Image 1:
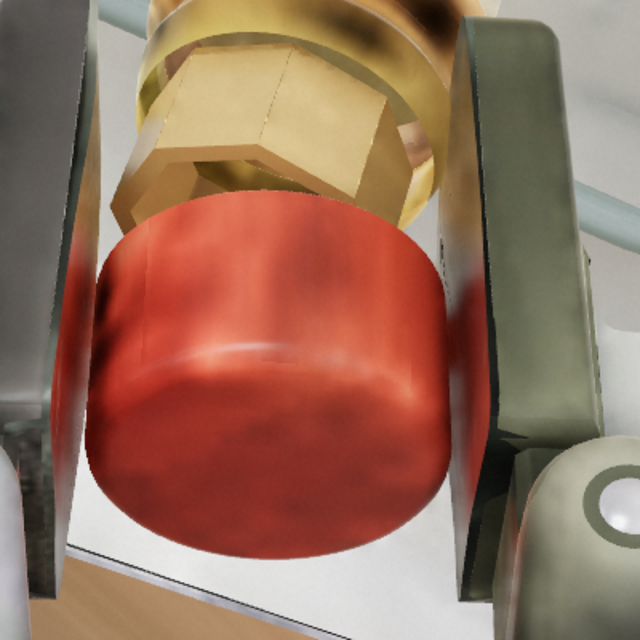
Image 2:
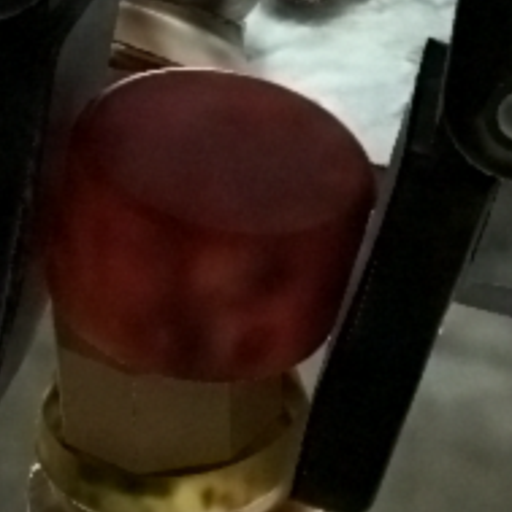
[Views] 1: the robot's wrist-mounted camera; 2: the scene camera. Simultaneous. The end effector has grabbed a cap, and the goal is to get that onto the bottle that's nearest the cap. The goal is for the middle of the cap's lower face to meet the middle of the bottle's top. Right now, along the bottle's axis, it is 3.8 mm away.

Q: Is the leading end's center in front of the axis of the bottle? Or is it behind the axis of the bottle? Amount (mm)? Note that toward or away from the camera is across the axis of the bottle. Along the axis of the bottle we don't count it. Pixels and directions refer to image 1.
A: 1.1 mm behind
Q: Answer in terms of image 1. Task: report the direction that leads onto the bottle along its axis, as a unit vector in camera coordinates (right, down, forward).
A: [0.17, -0.72, 0.67]
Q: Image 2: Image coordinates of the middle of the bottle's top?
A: (167, 306)
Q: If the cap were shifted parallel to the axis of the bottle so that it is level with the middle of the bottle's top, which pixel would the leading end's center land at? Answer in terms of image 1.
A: (285, 264)
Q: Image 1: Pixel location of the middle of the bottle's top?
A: (247, 240)
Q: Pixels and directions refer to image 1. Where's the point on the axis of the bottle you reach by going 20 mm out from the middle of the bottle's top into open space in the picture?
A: (168, 463)
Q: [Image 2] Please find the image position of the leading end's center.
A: (194, 282)
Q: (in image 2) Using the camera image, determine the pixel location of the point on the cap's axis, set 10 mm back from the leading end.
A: (217, 186)
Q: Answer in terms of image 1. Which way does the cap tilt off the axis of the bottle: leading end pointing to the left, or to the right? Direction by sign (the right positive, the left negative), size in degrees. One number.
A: -13
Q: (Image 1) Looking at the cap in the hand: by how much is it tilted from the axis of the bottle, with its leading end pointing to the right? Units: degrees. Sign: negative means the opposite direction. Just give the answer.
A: -13
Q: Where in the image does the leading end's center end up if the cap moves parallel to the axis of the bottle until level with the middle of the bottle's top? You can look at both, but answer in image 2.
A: (195, 319)
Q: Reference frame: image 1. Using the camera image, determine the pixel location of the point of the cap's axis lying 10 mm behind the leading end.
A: (267, 421)
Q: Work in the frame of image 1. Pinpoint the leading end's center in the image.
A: (272, 303)
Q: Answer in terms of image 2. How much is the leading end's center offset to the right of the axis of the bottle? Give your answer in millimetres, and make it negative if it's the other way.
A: 2.3
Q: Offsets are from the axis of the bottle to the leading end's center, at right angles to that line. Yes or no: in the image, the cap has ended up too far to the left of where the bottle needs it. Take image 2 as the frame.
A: No
